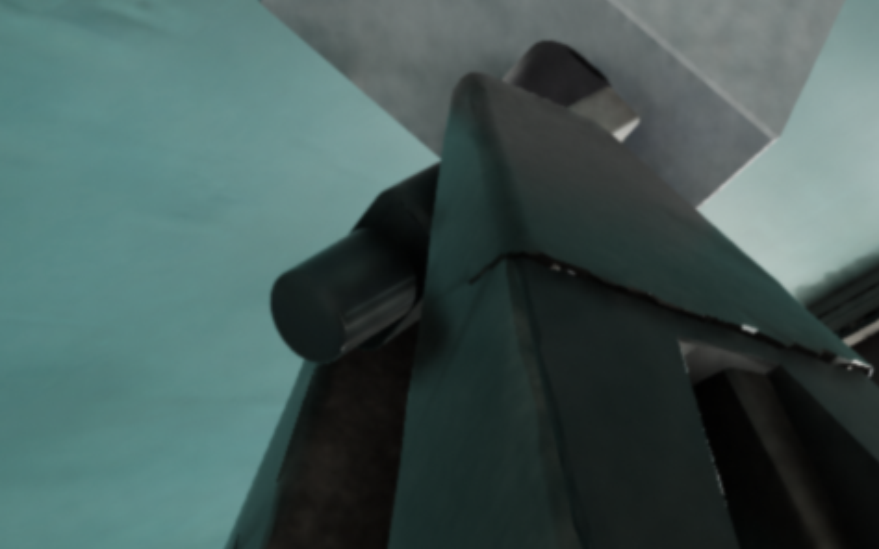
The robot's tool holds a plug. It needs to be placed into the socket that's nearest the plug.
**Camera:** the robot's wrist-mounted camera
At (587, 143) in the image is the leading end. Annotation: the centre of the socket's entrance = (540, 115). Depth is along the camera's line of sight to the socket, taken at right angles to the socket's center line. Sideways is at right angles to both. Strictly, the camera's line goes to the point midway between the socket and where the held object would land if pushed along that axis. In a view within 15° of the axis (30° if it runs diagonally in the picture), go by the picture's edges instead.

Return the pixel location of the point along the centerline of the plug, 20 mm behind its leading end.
(461, 221)

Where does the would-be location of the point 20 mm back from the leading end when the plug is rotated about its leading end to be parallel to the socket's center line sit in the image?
(486, 276)

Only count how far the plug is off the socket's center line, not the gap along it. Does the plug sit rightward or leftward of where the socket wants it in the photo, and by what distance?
Rightward, 5.1 mm

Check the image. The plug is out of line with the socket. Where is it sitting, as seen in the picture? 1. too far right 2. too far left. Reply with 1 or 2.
1

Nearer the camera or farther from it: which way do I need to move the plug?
Farther from it.

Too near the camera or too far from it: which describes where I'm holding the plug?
Too near the camera.

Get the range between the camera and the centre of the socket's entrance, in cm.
10.0 cm

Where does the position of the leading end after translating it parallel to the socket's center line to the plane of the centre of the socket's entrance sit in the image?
(599, 127)

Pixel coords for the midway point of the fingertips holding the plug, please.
(500, 225)

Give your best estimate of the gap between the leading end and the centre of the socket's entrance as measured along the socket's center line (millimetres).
2.9 mm

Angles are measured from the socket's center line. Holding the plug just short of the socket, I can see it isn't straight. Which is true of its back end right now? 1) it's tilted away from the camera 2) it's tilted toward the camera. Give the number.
2

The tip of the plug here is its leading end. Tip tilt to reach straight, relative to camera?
7° toward the camera.

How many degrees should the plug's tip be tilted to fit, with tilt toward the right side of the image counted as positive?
-12°

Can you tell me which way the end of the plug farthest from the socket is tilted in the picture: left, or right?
Left
